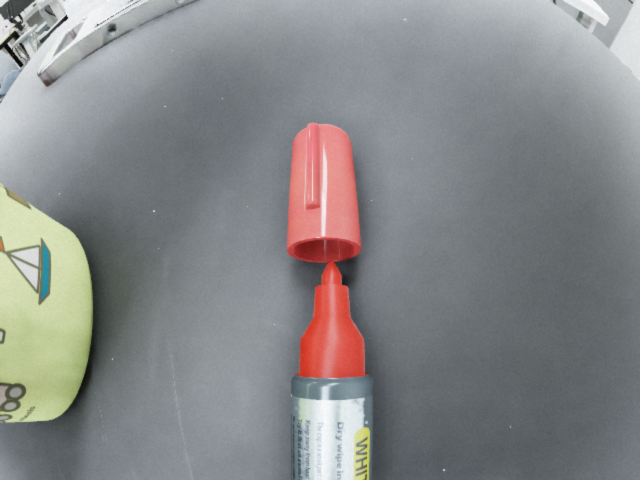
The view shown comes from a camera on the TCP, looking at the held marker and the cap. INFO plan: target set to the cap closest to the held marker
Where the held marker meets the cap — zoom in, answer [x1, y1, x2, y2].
[180, 200, 390, 410]
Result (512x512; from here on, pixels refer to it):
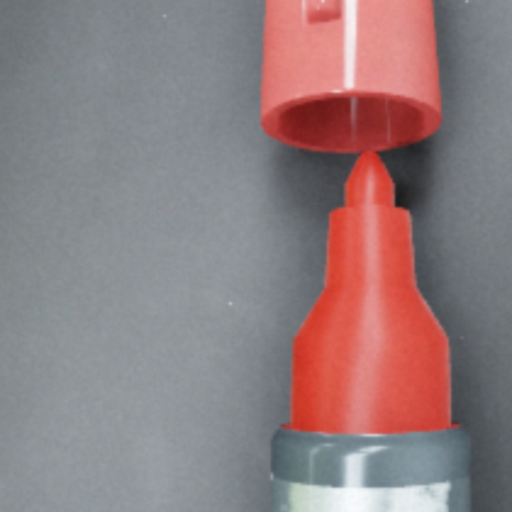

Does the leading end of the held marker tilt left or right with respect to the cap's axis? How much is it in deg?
right, 1 degree

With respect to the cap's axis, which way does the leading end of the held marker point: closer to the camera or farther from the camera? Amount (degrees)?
0 degrees

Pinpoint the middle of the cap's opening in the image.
(351,126)

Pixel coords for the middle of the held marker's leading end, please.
(369,151)

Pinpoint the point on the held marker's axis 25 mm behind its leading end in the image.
(370,413)

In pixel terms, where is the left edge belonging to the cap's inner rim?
(274,127)

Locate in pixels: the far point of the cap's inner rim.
(352,149)

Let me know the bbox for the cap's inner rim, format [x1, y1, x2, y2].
[274, 97, 427, 149]

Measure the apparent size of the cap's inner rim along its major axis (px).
153 px

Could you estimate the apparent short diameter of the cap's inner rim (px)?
52 px

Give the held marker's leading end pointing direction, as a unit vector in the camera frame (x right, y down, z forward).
[0.00, -0.93, 0.38]

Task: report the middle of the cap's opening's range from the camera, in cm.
7.0 cm

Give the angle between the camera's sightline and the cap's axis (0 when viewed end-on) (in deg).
70 degrees

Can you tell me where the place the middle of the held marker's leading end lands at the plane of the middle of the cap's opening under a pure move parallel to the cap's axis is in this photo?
(368,124)
